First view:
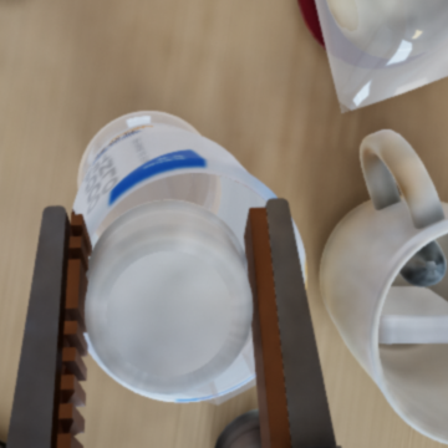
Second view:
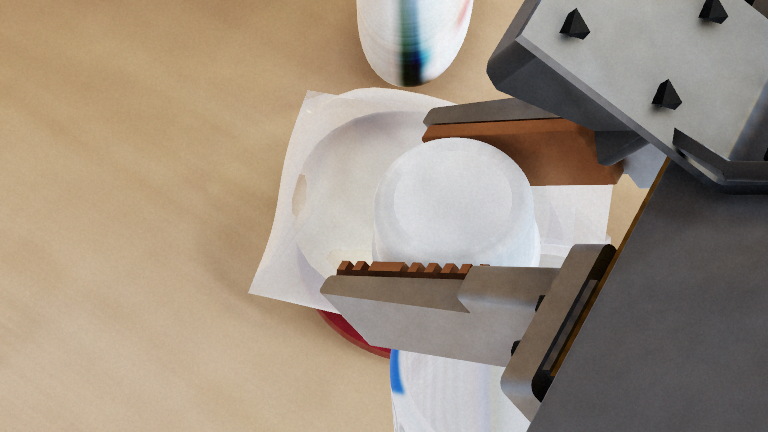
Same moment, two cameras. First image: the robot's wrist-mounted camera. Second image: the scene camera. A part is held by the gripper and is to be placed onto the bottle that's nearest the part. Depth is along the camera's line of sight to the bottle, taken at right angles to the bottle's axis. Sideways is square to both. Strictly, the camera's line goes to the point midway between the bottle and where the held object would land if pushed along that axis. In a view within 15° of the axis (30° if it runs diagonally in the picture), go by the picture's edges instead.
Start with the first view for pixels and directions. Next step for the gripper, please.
Swing the part's back end 5° to the right, pivoting on its leading end. Shift the part 4.3 mm to the right and 16.1 mm away from the viewer. Then slide it straight on.
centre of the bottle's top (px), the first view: (215, 341)
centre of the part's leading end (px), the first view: (167, 280)
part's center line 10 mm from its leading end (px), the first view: (168, 298)
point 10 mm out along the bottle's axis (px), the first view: (224, 363)
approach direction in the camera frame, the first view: [-0.14, 0.02, 0.99]
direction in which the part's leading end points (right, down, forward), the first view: [-0.06, 0.00, 1.00]
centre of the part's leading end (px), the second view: (456, 250)
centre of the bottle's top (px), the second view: (547, 254)
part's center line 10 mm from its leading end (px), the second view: (454, 221)
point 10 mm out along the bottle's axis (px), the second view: (548, 222)
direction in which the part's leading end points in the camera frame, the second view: [0.07, 0.53, 0.84]
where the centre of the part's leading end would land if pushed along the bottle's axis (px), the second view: (456, 264)
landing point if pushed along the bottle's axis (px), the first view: (165, 273)
